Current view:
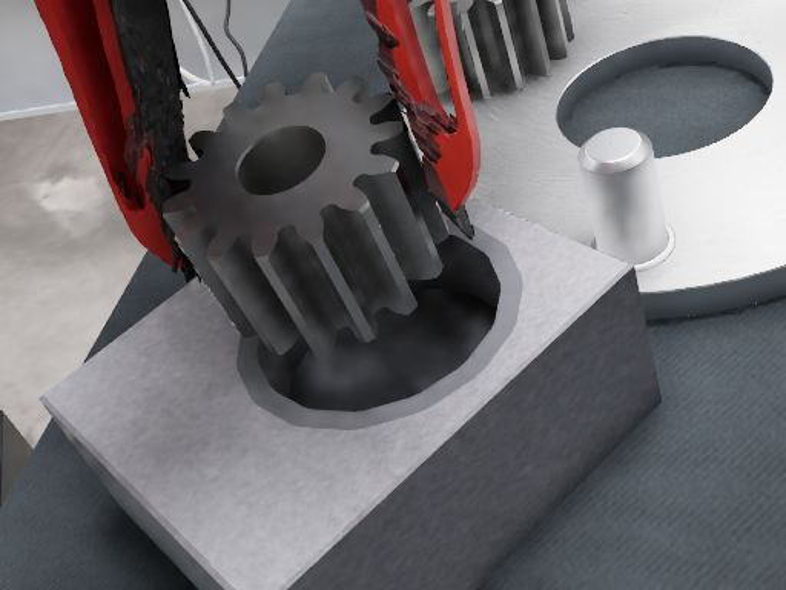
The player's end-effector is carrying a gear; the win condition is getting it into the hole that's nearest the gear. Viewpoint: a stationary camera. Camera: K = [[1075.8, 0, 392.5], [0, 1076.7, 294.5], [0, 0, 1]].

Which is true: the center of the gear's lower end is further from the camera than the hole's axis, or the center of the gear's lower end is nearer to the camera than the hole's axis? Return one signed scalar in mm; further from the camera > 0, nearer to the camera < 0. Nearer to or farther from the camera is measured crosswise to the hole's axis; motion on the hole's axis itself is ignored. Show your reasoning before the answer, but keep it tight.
Bottom at (334, 261), hole at (376, 314)
Gap along the axis ≈ 6.3 mm
Pushed straight in, it lands at (346, 286)
Its miss has a component of 36.9 px further from the camera
Scale that way ≈ 3.52 px/mm
Offset = 36.9 / 3.52 = 10.5 mm
Answer: 10.5
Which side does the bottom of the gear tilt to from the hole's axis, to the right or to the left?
Right
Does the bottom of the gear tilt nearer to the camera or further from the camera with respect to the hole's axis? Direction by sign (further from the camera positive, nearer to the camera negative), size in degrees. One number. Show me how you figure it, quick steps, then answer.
Bottom at (334, 261)
20 mm back along its center line: (293, 183)
If it were straight, that would be at (295, 172)
The difference has a component of 8.1 px nearer to the camera
At about 3.19 px/mm, that's 8.1 / 3.19 = 2.5 mm
Its top leans asin(2.5 / 20) = 7° that way, so its bottom points further from the camera
Answer: 7
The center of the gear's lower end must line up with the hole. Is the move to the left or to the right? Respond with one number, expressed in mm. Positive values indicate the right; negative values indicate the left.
2.9
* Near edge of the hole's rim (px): (412, 396)
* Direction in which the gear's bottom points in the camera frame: [0.31, 0.62, 0.73]
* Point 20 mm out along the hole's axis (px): (338, 227)
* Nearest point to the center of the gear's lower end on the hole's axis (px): (364, 287)
